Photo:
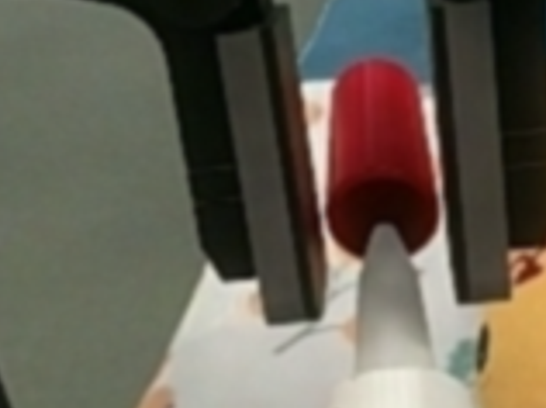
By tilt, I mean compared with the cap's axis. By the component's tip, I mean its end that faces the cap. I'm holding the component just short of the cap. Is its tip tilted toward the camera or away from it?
Toward the camera.
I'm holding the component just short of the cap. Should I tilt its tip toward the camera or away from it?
Away from the camera.
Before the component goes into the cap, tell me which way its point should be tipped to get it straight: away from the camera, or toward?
Away
